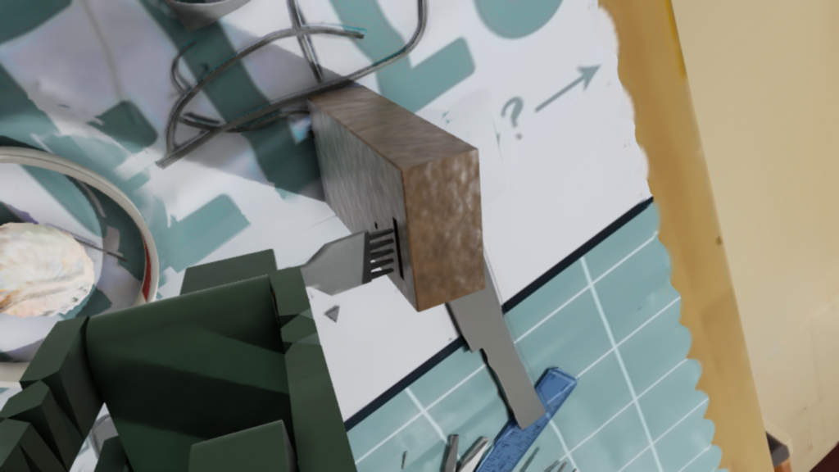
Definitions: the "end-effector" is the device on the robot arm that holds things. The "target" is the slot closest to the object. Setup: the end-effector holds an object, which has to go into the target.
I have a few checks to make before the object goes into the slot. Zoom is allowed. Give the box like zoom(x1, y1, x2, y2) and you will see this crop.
zoom(270, 170, 440, 340)
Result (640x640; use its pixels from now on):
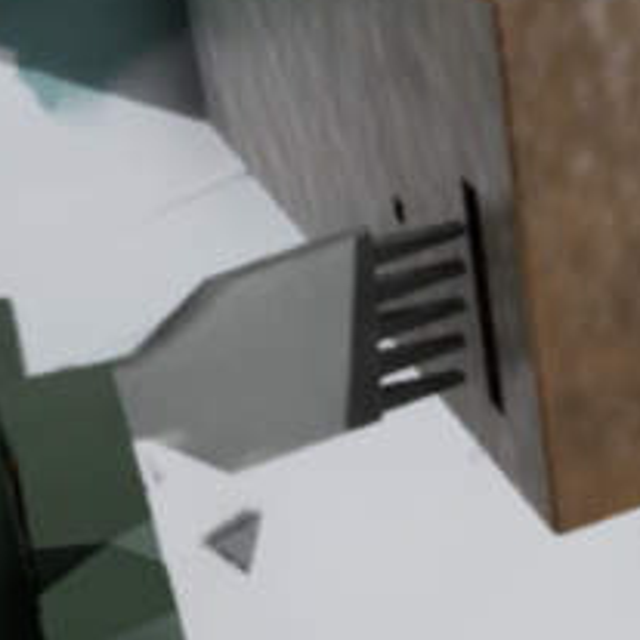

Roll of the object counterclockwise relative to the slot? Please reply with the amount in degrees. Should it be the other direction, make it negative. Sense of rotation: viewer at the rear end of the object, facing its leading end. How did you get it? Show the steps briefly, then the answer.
Across its leading end, its midline runs from (462, 222) to (470, 376)
Matched to the slot, that would run from (456, 215) to (476, 383)
So it's rolled about 8° clockwise
Answer: -8

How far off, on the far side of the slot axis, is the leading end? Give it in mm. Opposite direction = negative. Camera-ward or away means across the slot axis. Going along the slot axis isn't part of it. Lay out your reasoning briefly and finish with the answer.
Leading end at (466, 301), slot at (483, 299)
Gap along the axis ≈ 0.5 mm
Pushed straight in, it lands at (472, 299)
Its miss has a component of 11.2 px away from the camera
Scale that way ≈ 3.64 px/mm
Offset = 11.2 / 3.64 = 3.1 mm
Answer: 3.1

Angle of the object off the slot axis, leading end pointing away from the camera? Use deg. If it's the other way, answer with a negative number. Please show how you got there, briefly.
If it were straight, the object would be seen about 73° from end-on
It's seen about 72° from end-on
Its rear end leans 73 - 72 = 1° towards the camera, so its leading end points away from the camera
Answer: 1

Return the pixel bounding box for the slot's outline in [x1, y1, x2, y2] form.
[460, 174, 506, 419]

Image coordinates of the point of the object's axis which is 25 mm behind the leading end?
(169, 390)

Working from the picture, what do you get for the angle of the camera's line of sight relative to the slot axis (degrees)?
73°

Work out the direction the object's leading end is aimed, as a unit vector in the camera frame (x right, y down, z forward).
[0.90, -0.27, 0.35]

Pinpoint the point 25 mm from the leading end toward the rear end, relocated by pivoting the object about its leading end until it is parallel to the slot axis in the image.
(169, 393)
